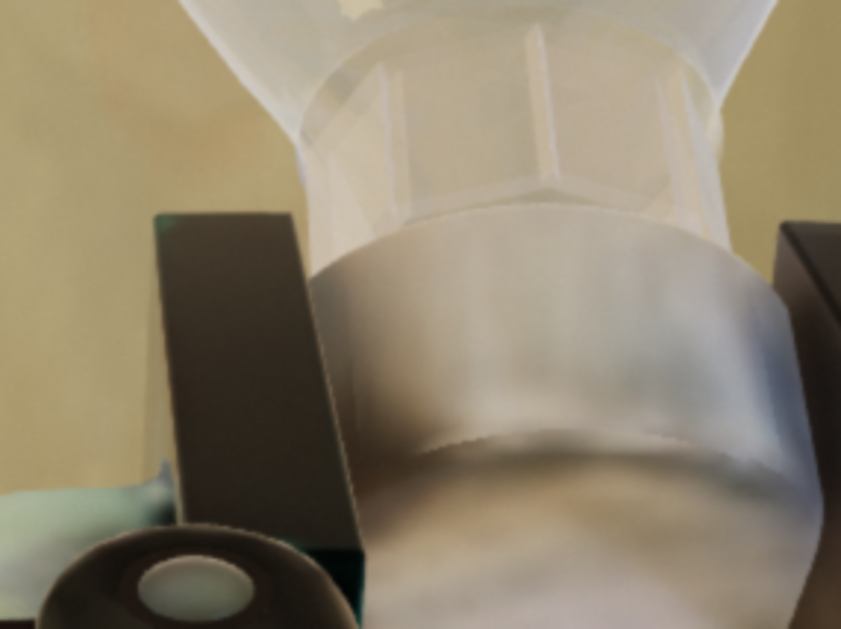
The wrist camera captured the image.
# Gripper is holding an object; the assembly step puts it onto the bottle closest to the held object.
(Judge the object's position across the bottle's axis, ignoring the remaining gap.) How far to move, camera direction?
4.4 mm away from the camera.
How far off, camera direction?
4.4 mm too close to the camera.
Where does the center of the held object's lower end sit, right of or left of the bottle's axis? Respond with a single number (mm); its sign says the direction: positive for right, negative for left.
-0.5
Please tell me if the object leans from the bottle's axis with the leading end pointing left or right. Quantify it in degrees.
Left, 1 degree
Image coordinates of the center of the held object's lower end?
[522, 359]
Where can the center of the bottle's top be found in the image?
[525, 304]
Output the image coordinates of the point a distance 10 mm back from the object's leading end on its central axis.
[540, 524]
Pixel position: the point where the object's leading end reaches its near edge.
[504, 191]
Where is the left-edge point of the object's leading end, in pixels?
[250, 384]
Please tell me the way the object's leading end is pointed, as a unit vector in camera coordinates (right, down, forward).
[0.01, -0.73, 0.69]
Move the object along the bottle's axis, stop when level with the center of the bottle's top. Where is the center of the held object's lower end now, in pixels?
[511, 256]
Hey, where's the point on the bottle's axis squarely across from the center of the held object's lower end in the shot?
[535, 406]
